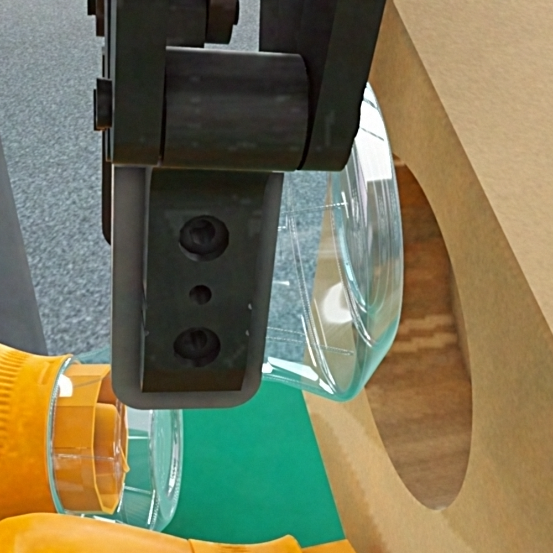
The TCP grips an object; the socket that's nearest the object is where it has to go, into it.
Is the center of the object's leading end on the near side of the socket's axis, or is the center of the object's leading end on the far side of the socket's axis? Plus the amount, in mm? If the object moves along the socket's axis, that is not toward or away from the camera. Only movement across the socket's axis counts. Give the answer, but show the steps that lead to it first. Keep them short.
Leading end at (364, 211), socket at (398, 331)
Gap along the axis ≈ 4.0 mm
Pushed straight in, it lands at (386, 208)
Its miss has a component of 6.9 px to the near side
Scale that way ≈ 1.72 px/mm
Offset = 6.9 / 1.72 = 4.0 mm
Answer: 4.0 mm to the near side

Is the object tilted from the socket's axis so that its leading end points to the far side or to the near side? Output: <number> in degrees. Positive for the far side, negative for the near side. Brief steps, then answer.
If it were straight, the object would be seen about 74° from end-on
It's seen about 77° from end-on
Its back end leans 77 - 74 = 3° to the far side, so its leading end points to the near side
Answer: -3

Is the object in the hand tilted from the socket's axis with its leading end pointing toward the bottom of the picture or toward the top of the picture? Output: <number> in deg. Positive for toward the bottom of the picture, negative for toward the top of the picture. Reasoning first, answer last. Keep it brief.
Leading end at (364, 211)
10 mm back along its center line: (307, 219)
If it were straight, that would be at (308, 220)
The difference has a component of 1.4 px toward the top of the picture
At about 5.88 px/mm, that's 1.4 / 5.88 = 0.2 mm
Its back end leans asin(0.2 / 10) = 1° that way, so its leading end points toward the bottom of the picture
Answer: 1

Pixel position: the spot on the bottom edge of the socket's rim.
(425, 506)

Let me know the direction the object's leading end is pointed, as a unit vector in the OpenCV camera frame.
[0.98, -0.14, 0.12]

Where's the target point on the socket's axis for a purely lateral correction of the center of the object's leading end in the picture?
(377, 335)
